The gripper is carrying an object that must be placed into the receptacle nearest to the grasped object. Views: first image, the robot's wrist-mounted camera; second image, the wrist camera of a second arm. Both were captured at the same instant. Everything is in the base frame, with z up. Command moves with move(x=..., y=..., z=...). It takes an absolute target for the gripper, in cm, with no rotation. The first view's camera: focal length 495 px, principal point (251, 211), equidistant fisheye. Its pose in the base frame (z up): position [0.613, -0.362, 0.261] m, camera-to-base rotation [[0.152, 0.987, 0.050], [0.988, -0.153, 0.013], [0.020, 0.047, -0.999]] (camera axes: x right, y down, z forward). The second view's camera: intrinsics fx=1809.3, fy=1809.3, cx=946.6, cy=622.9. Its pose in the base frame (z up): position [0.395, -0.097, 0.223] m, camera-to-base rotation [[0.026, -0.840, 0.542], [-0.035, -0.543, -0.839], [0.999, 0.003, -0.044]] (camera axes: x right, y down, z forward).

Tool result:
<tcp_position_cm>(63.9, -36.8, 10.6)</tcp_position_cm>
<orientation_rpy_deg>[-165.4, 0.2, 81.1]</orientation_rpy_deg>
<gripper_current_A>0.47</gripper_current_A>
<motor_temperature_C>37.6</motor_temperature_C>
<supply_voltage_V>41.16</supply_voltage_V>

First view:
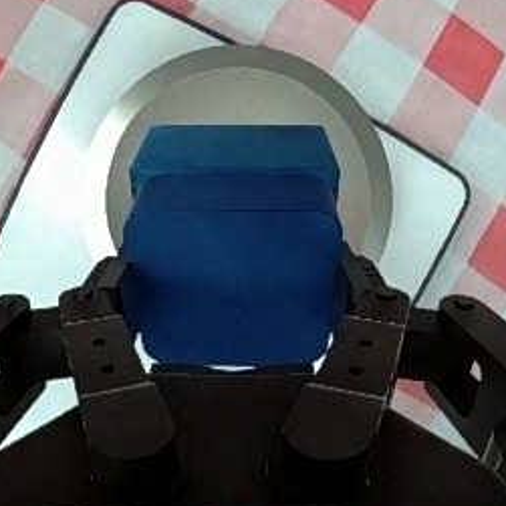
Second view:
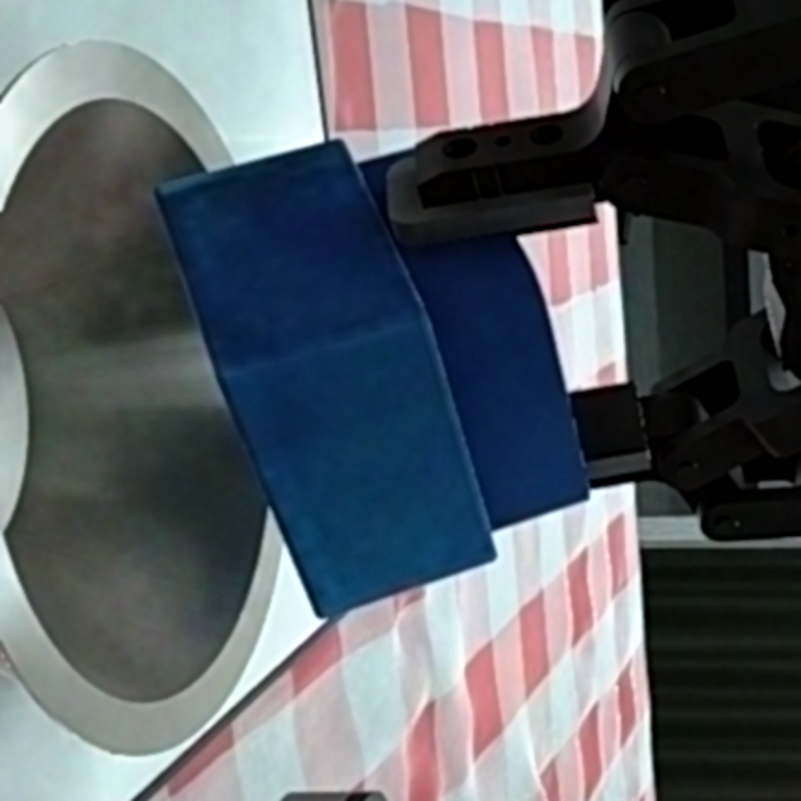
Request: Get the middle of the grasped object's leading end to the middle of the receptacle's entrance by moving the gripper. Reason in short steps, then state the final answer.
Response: Now at (63.9, -36.8, 10.6)
Move by (0.1, 0.0, -1.7)
x: 63.9 + 0.1 = 64.0
y: -36.8 + 0.0 = -36.8
z: 10.6 - 1.7 = 8.9
Answer: move(x=64.0, y=-36.8, z=8.9)
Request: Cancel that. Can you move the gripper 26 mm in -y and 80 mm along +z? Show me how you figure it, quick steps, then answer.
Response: Now at (63.9, -36.8, 10.6)
Move by (0.0, -2.6, 8.0)
x: 63.9 + 0.0 = 63.9
y: -36.8 - 2.6 = -39.4
z: 10.6 + 8.0 = 18.6
Answer: move(x=63.9, y=-39.4, z=18.6)
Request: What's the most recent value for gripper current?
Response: 0.47 A
